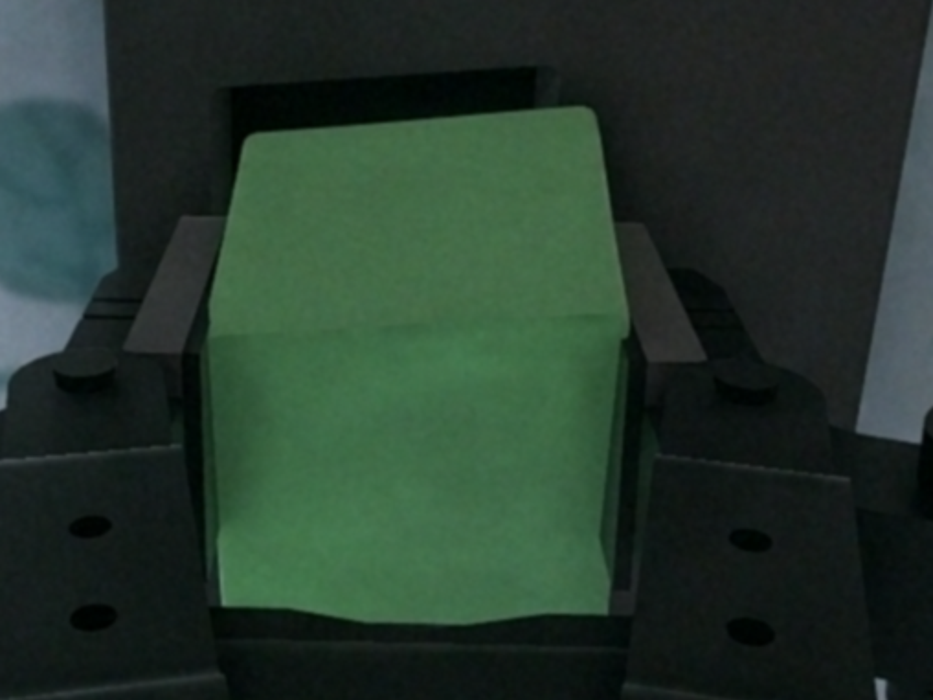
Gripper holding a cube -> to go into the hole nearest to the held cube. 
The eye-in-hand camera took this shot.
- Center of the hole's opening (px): (380, 223)
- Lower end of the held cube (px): (417, 253)
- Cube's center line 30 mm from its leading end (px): (419, 419)
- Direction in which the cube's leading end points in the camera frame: [0.02, -0.49, 0.87]
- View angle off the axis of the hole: 25 deg
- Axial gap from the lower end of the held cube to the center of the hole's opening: 3.1 mm
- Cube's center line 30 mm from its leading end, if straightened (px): (422, 393)
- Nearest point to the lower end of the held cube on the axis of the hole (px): (380, 234)
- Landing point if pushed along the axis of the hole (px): (416, 241)
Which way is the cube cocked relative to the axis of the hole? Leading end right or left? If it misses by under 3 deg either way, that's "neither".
neither
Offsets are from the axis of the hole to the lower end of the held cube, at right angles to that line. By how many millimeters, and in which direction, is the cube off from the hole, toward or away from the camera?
2.3 mm away from the camera
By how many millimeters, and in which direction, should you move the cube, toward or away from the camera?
2.3 mm toward the camera
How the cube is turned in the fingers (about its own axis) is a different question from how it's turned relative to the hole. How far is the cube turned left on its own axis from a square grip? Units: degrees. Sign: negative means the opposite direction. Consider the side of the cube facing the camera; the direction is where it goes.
1
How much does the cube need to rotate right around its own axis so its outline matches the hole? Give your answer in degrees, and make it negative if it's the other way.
1
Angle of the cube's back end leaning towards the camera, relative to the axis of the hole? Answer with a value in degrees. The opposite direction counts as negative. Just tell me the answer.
-6
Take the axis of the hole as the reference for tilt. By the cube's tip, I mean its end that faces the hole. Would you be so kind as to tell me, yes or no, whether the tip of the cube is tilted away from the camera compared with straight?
No
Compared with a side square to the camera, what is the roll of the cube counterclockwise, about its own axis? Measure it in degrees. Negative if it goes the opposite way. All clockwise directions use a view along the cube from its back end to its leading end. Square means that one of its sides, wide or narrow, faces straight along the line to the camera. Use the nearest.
-1
